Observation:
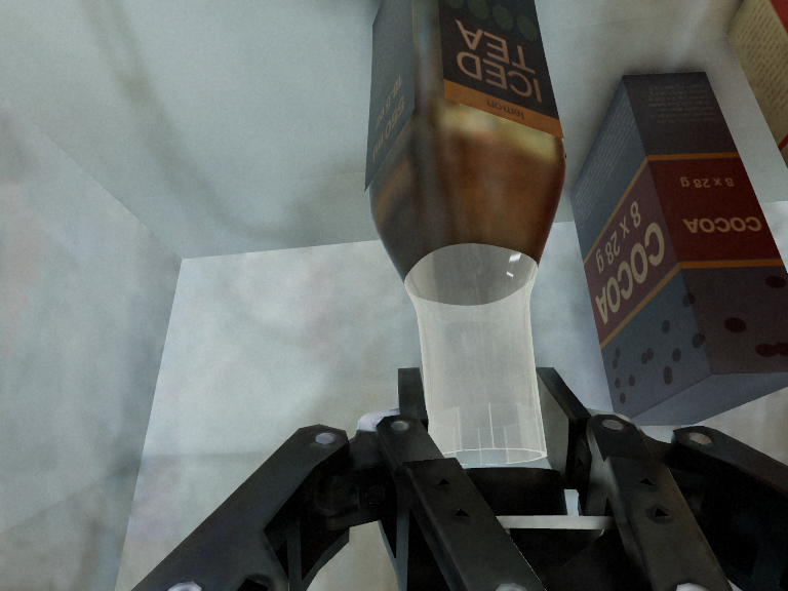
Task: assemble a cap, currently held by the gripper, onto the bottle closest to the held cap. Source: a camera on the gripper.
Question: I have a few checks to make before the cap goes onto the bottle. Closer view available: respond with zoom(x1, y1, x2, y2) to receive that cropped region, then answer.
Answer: zoom(340, 341, 590, 591)
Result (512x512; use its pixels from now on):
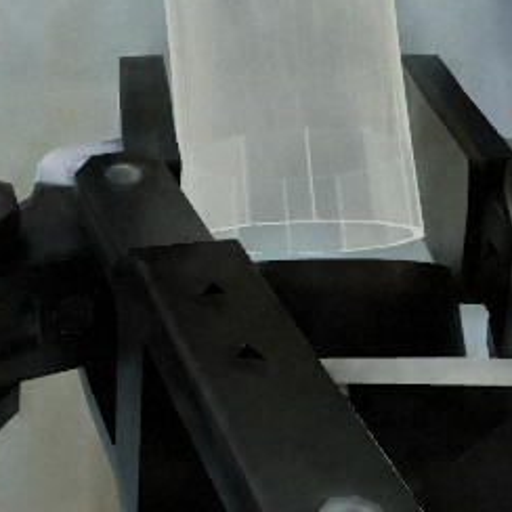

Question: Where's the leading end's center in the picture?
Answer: [304, 274]

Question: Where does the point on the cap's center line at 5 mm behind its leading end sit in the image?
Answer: [307, 311]

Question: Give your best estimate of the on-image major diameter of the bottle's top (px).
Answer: 245 px

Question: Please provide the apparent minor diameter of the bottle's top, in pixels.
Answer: 32 px

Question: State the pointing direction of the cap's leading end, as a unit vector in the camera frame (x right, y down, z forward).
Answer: [-0.01, -0.91, 0.43]

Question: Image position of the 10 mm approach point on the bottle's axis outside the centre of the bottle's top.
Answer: [307, 313]

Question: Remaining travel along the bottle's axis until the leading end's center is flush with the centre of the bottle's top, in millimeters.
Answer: 5 mm

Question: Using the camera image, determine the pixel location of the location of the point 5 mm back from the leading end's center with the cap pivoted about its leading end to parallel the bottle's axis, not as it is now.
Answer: [307, 311]

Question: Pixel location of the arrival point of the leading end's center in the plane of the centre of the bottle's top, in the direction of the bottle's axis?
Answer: [301, 238]

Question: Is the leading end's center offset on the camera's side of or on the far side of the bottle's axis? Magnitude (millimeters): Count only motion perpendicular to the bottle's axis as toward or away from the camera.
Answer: Unclear from this view: somewhere between 10 mm to the camera's side and 1 mm to the far side. A closer look or another angle would help.

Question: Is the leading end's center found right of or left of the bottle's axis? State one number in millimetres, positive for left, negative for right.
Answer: 0

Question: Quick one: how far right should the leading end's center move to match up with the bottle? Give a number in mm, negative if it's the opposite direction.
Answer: 0

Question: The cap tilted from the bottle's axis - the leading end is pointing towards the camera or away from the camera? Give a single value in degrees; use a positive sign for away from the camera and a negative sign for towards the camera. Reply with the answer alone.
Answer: -0.3

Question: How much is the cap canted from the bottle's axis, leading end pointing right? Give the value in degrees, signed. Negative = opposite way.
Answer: 0.4

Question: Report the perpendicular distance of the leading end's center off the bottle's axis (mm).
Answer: 2 mm
